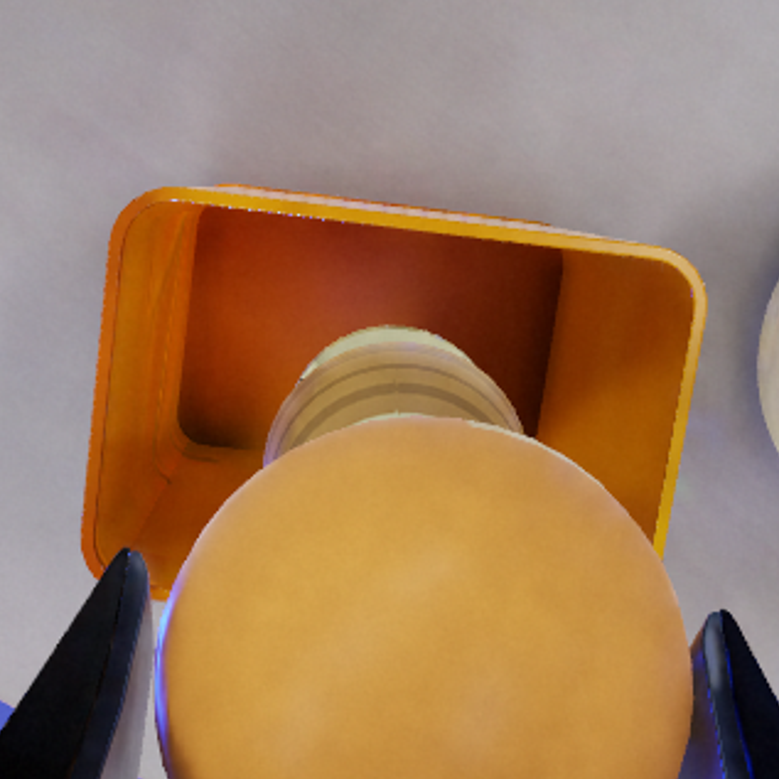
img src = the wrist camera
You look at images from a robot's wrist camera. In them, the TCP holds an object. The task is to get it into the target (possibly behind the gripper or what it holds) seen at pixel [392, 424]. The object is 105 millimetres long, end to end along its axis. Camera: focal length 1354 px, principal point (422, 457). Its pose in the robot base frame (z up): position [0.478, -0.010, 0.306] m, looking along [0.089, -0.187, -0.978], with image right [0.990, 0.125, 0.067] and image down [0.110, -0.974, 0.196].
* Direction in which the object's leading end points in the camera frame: [-0.05, -0.28, 0.96]
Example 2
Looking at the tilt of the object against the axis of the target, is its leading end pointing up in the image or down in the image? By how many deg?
Up, 5°
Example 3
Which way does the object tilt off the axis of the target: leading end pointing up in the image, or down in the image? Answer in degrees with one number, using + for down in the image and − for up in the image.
-5
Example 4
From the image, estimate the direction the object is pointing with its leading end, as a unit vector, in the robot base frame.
[0.00, 0.08, -1.00]
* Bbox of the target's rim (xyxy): [89, 192, 700, 637]
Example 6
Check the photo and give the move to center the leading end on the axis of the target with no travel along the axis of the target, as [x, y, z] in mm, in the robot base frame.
[0.2, 0.3, 0.0]
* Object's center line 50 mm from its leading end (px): (406, 548)
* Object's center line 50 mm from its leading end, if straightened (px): (412, 511)
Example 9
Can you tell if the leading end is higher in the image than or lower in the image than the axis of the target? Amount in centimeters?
0.0 cm
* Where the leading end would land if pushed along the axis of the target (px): (390, 426)
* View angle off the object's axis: 15°
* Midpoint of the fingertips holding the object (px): (425, 621)
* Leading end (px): (391, 429)
